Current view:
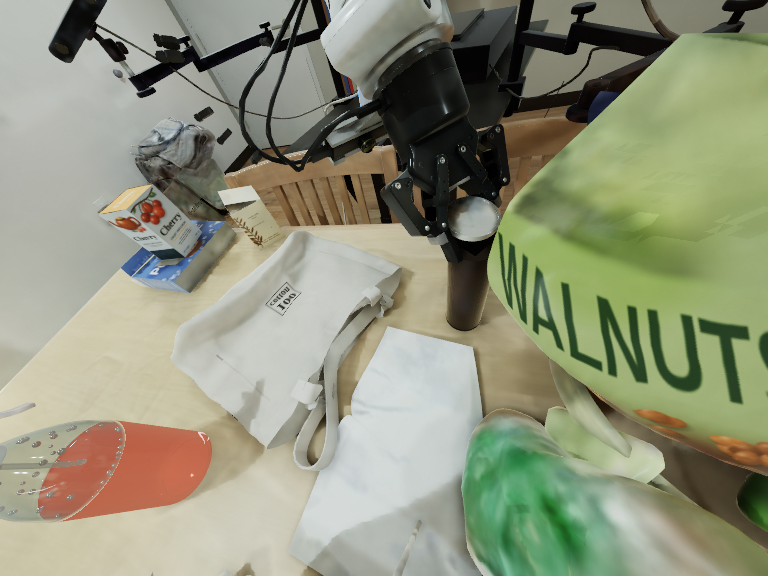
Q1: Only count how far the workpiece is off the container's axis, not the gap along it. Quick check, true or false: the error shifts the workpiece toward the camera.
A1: False
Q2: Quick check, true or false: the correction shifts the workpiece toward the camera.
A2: True
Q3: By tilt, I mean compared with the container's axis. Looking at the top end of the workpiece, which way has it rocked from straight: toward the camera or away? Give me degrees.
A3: Toward the camera, 5°
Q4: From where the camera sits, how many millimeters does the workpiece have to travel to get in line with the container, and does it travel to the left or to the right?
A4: 6.1 mm, to the right
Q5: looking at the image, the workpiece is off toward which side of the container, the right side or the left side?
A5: the left side
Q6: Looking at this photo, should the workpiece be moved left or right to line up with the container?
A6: It should be moved right.
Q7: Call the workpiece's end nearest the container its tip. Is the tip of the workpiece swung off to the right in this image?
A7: No.
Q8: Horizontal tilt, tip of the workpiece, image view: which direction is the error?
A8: Left
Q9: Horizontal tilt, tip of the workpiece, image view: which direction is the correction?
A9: Right
